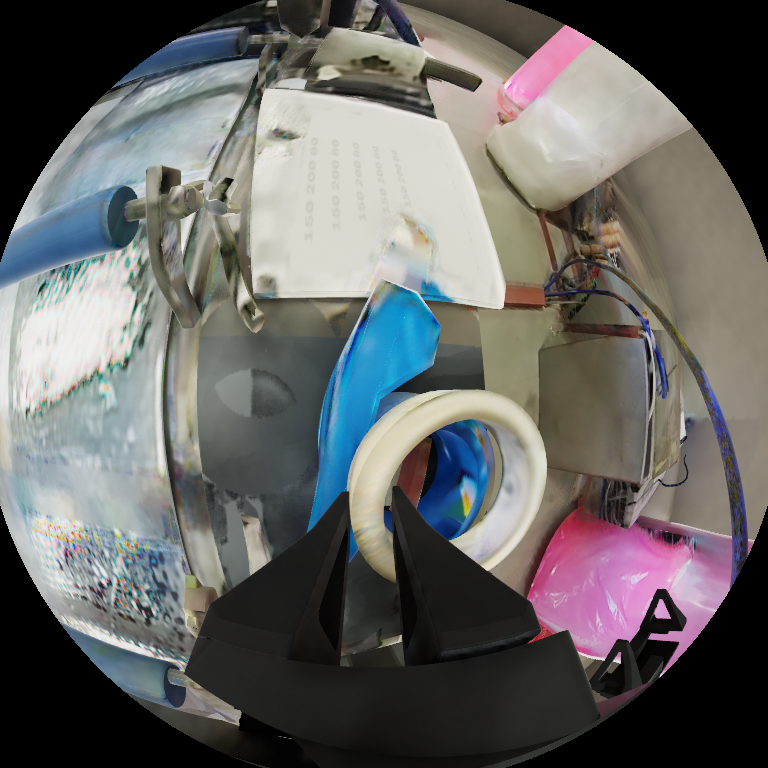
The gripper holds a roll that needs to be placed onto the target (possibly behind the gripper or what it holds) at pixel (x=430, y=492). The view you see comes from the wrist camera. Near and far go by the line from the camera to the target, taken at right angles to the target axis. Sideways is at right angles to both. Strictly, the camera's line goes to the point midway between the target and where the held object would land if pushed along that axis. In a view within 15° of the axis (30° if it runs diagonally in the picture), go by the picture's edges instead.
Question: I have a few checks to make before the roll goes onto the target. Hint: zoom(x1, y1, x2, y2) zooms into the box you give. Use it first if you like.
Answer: zoom(270, 260, 550, 540)
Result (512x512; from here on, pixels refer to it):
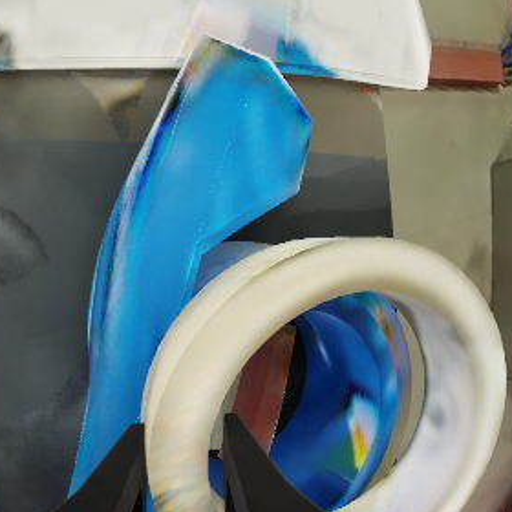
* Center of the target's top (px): [293, 424]
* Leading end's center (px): [319, 410]
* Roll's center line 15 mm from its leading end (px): [346, 428]
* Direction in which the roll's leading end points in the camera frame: [-0.26, 0.01, 0.96]
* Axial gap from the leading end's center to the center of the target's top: 16.4 mm
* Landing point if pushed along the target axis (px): [293, 396]
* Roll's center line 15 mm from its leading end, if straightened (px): [349, 424]

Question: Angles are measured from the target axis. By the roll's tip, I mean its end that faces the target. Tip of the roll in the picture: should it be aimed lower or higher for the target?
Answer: lower

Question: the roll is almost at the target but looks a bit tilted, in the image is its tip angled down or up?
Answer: its tip is angled up.

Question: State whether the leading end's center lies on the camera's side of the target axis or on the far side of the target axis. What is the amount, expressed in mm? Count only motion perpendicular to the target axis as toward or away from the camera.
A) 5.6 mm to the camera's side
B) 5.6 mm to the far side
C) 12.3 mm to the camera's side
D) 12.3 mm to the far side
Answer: A

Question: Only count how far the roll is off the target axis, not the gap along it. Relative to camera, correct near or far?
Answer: Far

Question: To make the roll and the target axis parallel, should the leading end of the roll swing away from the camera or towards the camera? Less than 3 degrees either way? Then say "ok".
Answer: ok
